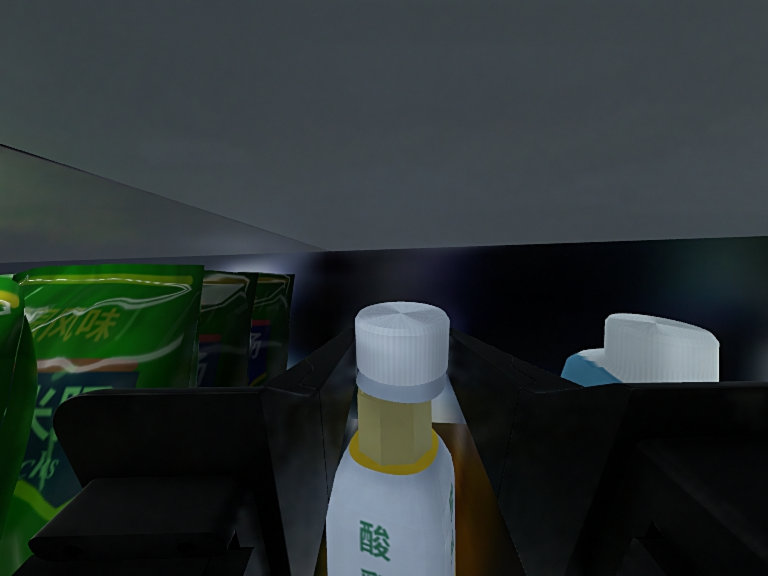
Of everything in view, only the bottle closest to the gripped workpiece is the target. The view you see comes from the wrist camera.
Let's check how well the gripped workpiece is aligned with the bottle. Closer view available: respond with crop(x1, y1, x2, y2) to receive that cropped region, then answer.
crop(340, 290, 480, 430)
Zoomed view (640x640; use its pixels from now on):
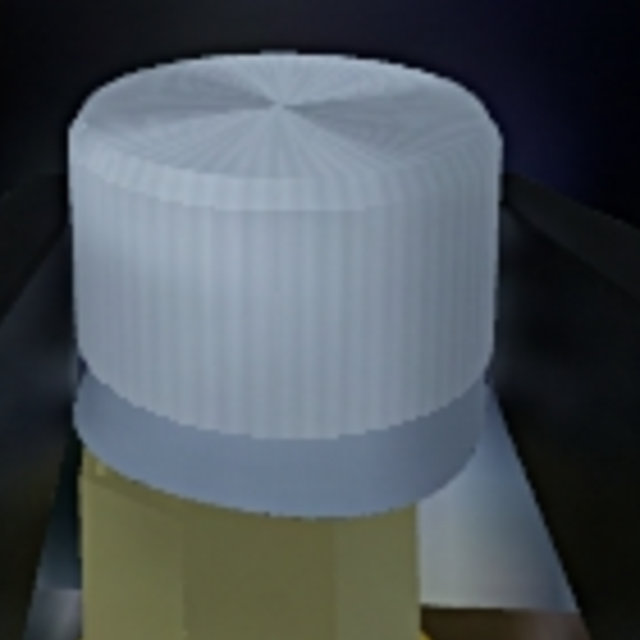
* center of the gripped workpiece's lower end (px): (282, 384)
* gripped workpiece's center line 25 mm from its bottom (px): (282, 121)
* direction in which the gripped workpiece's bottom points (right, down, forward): [0.02, 0.98, 0.21]
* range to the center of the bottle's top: 11.3 cm
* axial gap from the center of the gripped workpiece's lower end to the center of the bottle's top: 5 mm
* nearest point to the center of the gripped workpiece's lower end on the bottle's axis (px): (243, 383)
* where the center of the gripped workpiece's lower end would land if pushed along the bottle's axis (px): (283, 440)
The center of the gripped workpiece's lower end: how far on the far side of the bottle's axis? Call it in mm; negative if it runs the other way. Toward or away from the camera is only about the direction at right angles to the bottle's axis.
0
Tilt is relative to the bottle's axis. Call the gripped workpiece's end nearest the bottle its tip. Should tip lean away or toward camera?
toward
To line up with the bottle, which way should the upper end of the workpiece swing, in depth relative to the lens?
Away from the lens
